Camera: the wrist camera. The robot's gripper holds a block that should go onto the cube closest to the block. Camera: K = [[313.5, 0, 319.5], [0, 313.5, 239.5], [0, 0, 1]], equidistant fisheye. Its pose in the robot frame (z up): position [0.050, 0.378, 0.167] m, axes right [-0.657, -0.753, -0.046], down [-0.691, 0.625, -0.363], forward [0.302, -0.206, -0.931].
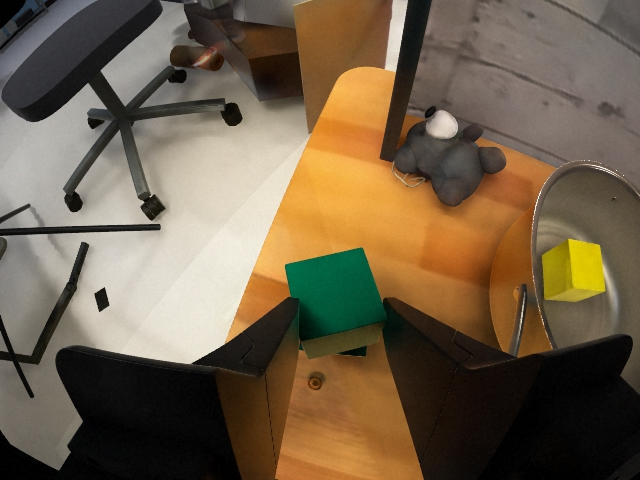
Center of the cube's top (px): (335, 320)
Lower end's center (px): (334, 319)
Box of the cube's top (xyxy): [298, 284, 371, 357]
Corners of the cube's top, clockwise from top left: (306, 284), (371, 291), (366, 357), (298, 350)
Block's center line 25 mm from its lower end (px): (333, 295)
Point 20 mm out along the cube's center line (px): (335, 314)
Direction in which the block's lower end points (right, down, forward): [0.05, 0.56, 0.83]
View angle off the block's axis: 20 degrees
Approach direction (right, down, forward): [0.05, 0.36, 0.93]
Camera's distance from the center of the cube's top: 13.8 cm
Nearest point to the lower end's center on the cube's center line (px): (335, 319)
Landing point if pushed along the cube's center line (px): (334, 321)
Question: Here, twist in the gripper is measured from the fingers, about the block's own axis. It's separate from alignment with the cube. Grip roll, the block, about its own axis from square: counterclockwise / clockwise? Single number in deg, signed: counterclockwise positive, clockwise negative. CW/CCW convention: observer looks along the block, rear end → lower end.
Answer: 13
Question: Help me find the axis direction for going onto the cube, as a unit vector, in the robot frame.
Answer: [0.00, 0.00, -1.00]
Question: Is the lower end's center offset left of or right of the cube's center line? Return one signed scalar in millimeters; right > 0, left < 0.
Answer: -0.5
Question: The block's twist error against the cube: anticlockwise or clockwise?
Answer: The twist error is anticlockwise.
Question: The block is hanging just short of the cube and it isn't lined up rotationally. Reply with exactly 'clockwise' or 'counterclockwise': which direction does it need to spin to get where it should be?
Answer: clockwise
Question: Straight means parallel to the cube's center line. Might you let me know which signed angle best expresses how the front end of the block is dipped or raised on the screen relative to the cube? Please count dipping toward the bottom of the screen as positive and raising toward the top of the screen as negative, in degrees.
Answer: +13°
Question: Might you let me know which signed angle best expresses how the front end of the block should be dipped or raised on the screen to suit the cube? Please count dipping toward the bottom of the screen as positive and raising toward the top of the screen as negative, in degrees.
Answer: -13°
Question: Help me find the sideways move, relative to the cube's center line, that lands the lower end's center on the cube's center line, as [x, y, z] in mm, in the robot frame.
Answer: [-0.3, -0.5, 0.0]
